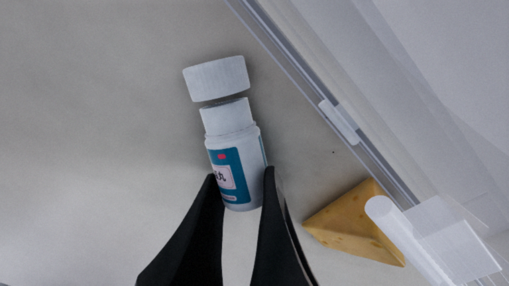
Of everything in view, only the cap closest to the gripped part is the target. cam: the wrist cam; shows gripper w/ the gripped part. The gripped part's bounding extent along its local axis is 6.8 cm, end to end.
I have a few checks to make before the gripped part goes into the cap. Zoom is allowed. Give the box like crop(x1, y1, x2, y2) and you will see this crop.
crop(150, 70, 320, 240)
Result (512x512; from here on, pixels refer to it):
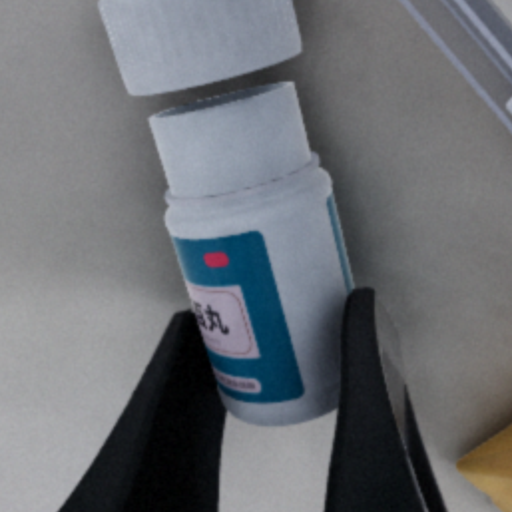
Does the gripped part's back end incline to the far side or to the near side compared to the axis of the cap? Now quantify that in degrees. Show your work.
Leading end at (221, 99)
50 mm back along its center line: (280, 313)
If it were straight, that would be at (280, 306)
The difference has a component of 7.6 px to the near side
At about 2.06 px/mm, that's 7.6 / 2.06 = 3.7 mm
Its back end leans asin(3.7 / 50) = 4° that way, so its leading end points to the far side
Final answer: 4° to the near side
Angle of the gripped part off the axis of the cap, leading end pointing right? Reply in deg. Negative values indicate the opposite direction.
1
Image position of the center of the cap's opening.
(216, 70)
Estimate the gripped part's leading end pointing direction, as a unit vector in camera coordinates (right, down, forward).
[-0.22, -0.93, -0.29]
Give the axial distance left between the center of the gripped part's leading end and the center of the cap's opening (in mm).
6.0
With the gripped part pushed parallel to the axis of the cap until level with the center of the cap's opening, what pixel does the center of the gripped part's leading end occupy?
(213, 70)
